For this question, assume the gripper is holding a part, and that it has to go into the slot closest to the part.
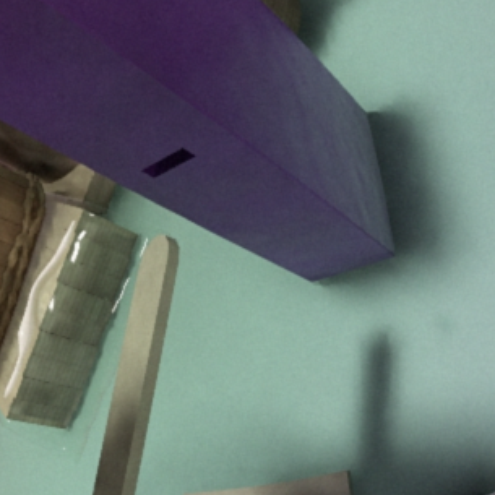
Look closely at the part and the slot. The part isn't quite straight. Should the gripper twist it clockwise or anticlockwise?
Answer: clockwise

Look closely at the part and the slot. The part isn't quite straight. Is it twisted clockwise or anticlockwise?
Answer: anticlockwise

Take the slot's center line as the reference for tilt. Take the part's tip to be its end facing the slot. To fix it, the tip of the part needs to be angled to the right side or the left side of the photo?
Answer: It needs to be angled to the left side.

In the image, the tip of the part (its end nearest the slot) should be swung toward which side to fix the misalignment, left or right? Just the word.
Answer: left

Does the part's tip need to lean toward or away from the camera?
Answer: It needs to lean away from the camera.

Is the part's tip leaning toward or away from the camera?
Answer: It's leaning toward the camera.

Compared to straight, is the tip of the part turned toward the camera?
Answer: Yes
